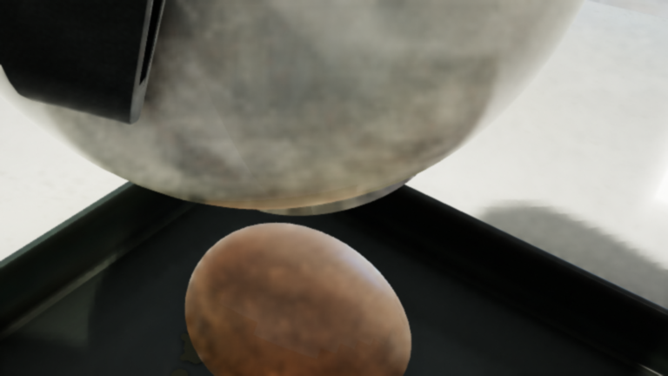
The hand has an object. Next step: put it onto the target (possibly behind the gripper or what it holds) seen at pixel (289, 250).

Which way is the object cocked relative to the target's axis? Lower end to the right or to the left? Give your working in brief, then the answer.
Lower end at [326, 145]
20 mm back along its center line: [306, 56]
If it were straight, that would be at [332, 57]
The difference has a component of 26.1 px to the left
At about 5.37 px/mm, that's 26.1 / 5.37 = 4.9 mm
Its top leans asin(4.9 / 20) = 14° that way, so its lower end points to the right
Answer: right

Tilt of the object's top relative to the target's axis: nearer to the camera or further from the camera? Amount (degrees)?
further, 2°

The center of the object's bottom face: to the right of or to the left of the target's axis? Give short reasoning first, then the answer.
Lower end at [326, 145], target at [289, 250]
Gap along the axis ≈ 29.8 mm
Pushed straight on, it lands at [317, 253]
Its miss has a component of 28.6 px to the right
Scale that way ≈ 4.46 px/mm
Offset = 28.6 / 4.46 = 6.4 mm
Answer: right

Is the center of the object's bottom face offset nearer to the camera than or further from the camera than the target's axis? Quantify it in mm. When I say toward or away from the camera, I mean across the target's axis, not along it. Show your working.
Lower end at [326, 145], target at [289, 250]
Gap along the axis ≈ 29.8 mm
Pushed straight on, it lands at [317, 253]
Its miss has a component of 1.6 px nearer to the camera
Scale that way ≈ 3.06 px/mm
Offset = 1.6 / 3.06 = 0.5 mm
Answer: nearer, 0.5 mm
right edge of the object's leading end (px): [438, 128]
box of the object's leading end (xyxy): [217, 87, 438, 216]
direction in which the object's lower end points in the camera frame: [0.17, 0.80, 0.58]
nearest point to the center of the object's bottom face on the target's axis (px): [294, 141]
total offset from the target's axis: 6.4 mm
